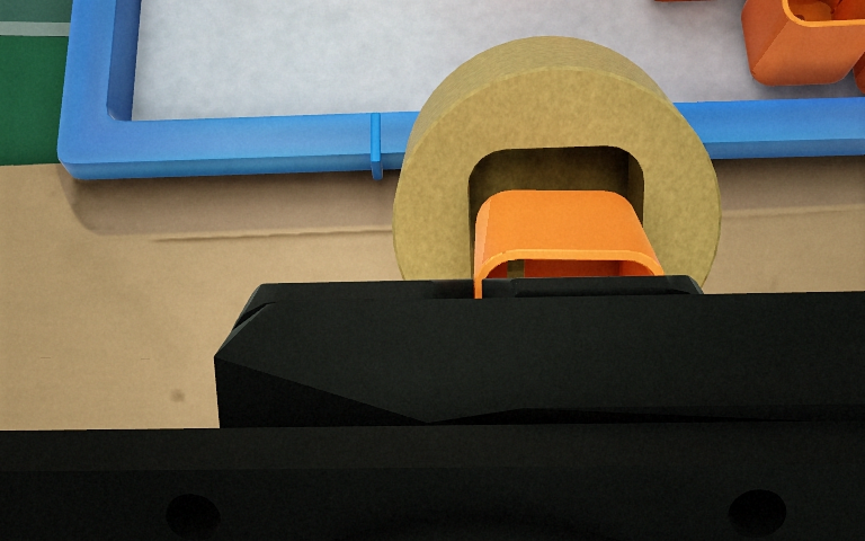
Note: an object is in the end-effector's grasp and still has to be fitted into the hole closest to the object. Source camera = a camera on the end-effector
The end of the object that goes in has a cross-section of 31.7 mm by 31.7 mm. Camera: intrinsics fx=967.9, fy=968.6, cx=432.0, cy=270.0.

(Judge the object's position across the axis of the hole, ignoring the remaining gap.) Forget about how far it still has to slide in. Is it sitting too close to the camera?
No
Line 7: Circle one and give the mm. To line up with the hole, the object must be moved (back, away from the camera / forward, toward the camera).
Forward, toward the camera, 4.9 mm
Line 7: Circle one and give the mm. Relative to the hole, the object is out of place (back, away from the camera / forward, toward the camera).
Back, away from the camera, 4.9 mm
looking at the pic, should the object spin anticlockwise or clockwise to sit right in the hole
anticlockwise
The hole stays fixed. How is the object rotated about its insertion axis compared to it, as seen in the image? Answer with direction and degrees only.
clockwise 2 degrees
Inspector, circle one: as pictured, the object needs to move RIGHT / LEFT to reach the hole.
Right
